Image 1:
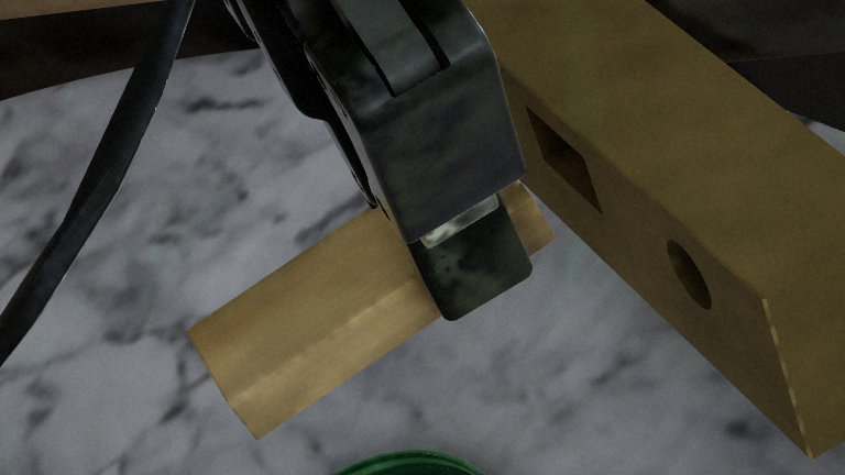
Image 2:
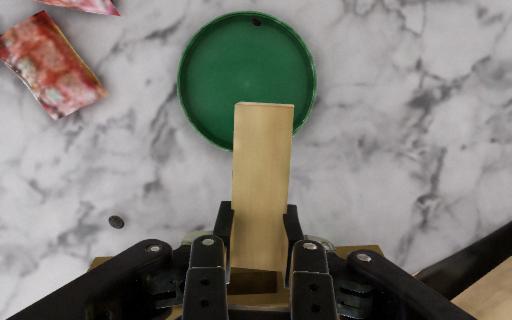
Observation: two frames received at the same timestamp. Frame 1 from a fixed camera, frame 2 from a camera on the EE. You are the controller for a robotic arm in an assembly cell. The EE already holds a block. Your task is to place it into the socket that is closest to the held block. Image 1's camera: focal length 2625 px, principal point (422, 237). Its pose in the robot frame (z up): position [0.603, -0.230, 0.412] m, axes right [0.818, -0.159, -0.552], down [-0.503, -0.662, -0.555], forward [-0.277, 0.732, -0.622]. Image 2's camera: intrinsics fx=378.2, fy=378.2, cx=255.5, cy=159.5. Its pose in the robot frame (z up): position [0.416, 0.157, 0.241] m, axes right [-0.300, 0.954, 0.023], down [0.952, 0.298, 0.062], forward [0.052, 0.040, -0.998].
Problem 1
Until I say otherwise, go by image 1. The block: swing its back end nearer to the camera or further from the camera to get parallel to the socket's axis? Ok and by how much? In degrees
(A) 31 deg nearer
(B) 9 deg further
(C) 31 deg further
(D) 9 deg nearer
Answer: D

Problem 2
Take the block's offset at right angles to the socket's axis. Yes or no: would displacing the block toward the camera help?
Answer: Yes

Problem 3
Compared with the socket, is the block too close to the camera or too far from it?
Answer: Too far

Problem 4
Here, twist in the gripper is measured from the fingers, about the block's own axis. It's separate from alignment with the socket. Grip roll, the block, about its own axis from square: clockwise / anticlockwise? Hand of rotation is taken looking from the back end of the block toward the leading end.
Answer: clockwise

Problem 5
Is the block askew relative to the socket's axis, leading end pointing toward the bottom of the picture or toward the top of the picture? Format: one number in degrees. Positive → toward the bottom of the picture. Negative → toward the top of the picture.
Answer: -4

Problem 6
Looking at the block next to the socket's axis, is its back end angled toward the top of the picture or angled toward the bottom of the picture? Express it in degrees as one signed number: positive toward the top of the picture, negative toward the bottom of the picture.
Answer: -4

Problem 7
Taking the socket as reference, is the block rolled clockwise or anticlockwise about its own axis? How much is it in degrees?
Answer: clockwise, 8 deg
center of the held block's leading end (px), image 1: (518, 184)
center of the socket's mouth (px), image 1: (563, 159)
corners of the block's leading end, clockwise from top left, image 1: (480, 129), (532, 197), (557, 239), (505, 171)
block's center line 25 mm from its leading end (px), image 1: (420, 250)
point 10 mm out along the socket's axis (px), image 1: (523, 182)
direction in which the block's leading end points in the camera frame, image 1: [0.83, -0.56, 0.02]
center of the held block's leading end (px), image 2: (257, 262)
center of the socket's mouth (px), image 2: (250, 282)
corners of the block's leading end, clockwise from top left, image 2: (233, 253), (283, 257), (282, 272), (228, 267)
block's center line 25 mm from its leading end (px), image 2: (259, 213)
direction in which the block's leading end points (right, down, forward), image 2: [-0.05, 0.97, 0.22]
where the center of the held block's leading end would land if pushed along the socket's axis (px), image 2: (257, 279)
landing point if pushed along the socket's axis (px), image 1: (559, 161)
